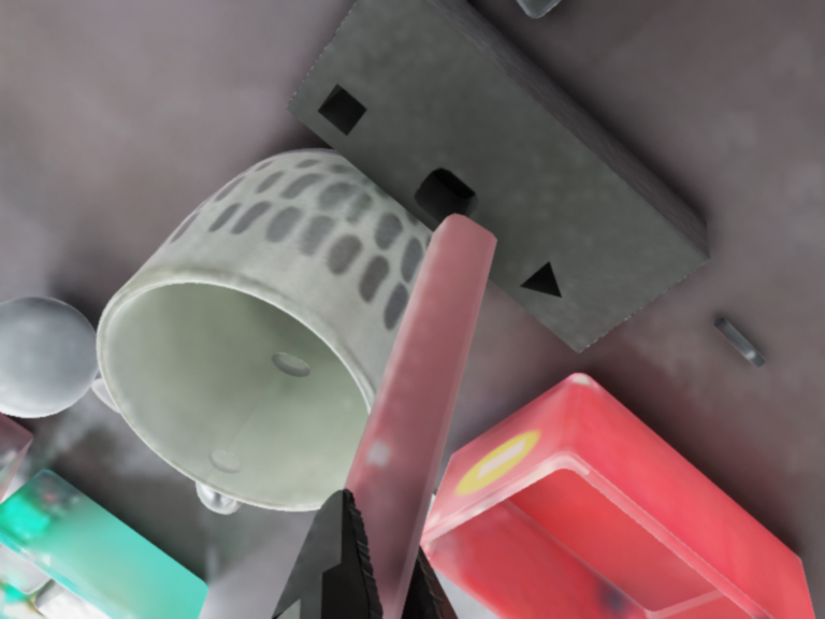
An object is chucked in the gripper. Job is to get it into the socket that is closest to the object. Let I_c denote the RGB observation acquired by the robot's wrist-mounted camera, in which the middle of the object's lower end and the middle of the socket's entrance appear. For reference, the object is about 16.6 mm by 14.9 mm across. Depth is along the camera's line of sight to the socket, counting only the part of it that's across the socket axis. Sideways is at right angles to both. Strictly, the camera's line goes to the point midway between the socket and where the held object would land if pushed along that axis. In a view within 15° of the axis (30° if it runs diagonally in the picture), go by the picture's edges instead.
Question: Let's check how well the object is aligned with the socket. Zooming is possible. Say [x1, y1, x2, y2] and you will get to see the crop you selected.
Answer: [320, 120, 640, 440]
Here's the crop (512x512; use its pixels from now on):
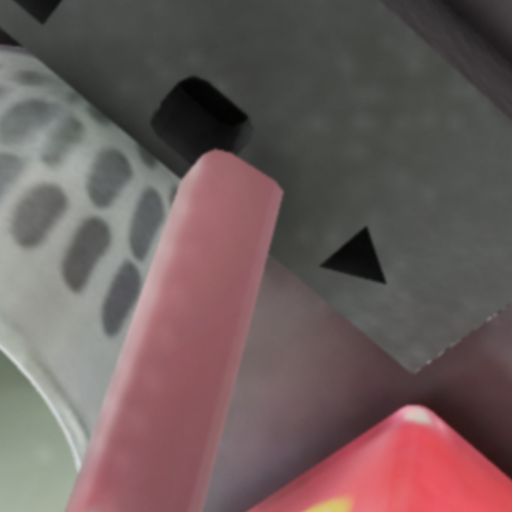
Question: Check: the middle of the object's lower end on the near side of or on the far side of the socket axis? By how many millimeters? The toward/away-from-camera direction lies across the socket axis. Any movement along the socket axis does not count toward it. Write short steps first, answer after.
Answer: Leading end at x=230, y=191, socket at x=201, y=125
Gap along the axis ≈ 29.7 mm
Pushed straight in, it lands at x=262, y=119
Its miss has a component of 33.5 px to the near side
Scale that way ≈ 4.44 px/mm
Offset = 33.5 / 4.44 = 7.5 mm
Answer: near side, 7.5 mm
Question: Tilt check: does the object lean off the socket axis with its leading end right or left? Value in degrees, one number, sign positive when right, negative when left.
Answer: -5
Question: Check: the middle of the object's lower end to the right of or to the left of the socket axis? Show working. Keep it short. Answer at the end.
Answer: Leading end at x=230, y=191, socket at x=201, y=125
Gap along the axis ≈ 29.7 mm
Pushed straight in, it lands at x=262, y=119
Its miss has a component of 52.3 px right
Scale that way ≈ 4.98 px/mm
Offset = 52.3 / 4.98 = 10.5 mm
Answer: right
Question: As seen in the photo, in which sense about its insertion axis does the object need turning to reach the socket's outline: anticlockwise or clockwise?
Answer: clockwise
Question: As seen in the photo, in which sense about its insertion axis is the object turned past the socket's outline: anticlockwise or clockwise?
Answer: anticlockwise
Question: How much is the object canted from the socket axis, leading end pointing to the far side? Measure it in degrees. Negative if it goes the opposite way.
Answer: -9
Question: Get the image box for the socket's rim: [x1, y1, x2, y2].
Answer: [151, 75, 252, 173]
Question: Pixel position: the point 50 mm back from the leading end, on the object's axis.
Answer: x=166, y=404
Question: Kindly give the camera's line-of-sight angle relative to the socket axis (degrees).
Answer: 30°
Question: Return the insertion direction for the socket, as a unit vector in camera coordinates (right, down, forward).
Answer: [0.27, -0.56, 0.78]
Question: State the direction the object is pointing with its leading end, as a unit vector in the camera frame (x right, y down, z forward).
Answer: [0.24, -0.70, 0.67]
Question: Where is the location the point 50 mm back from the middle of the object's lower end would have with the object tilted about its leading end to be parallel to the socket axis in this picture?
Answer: x=155, y=359
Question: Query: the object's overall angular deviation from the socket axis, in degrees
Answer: 10°
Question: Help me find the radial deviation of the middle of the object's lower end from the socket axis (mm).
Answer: 12.9 mm
